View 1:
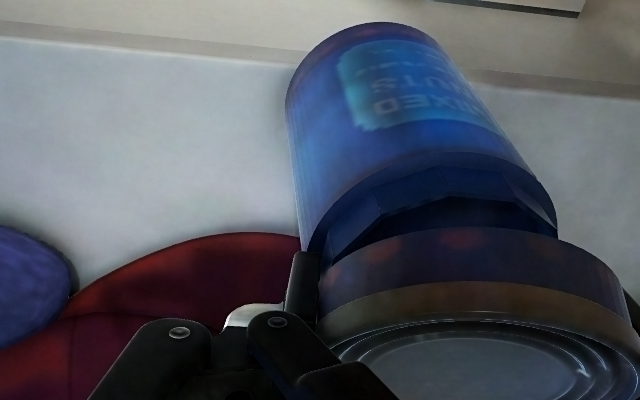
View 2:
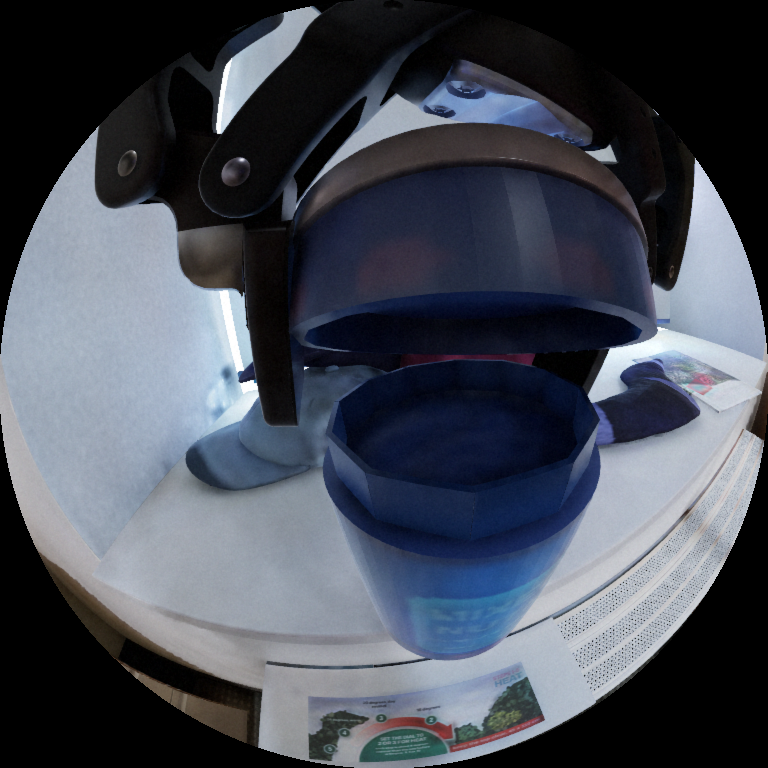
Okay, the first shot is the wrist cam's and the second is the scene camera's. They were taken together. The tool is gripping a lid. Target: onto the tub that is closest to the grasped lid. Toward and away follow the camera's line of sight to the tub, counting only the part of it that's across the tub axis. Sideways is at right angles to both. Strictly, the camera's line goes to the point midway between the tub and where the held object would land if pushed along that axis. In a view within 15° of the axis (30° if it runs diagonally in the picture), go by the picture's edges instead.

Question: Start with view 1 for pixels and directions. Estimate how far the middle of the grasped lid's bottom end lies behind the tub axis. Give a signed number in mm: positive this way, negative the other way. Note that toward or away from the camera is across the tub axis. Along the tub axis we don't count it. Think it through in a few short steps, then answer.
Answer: View 1: leading end at (460, 314), tub at (442, 290)
View 2: leading end at (473, 343), tub at (462, 394)
Let g be the gap along the axis, d the offset away from view 1's camera, and s the offset to the right in view 1
s ≈ 2.0 mm
In view 1 it looks 6.9 mm out along the axis: 0.75 g + 0.66 d - 0.01 s = 6.9
In view 2 it looks 2.7 mm across the axis (right is positive): -0.78 d - 0.62 s = 2.7
Solving: g = 13.7 mm, d = -5.1 mm
=> -5.1
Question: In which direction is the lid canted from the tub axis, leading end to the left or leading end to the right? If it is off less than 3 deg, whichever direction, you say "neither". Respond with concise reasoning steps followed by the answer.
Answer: Leading end at (460, 314)
10 mm back along its center line: (462, 353)
If it were straight, that would be at (473, 347)
The difference has a component of 11.9 px to the left
At about 4.32 px/mm, that's 11.9 / 4.32 = 2.8 mm
Its rear end leans asin(2.8 / 10) = 16° that way, so its leading end points to the right
=> Right
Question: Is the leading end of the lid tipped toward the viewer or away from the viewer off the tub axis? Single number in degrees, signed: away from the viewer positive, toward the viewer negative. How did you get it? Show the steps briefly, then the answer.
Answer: Leading end at (460, 314)
10 mm back along its center line: (462, 353)
If it were straight, that would be at (473, 347)
The difference has a component of 4.2 px away from the viewer
At about 2.61 px/mm, that's 4.2 / 2.61 = 1.6 mm
Its rear end leans asin(1.6 / 10) = 9° that way, so its leading end points toward the viewer
=> -9
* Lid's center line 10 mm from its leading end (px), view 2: (470, 297)
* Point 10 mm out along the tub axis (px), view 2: (461, 355)
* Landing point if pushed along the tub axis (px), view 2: (474, 402)
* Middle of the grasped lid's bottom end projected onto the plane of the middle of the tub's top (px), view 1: (444, 276)
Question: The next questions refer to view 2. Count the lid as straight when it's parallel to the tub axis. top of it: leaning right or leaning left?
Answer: right
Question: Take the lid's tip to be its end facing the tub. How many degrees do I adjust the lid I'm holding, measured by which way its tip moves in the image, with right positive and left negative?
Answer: 2°
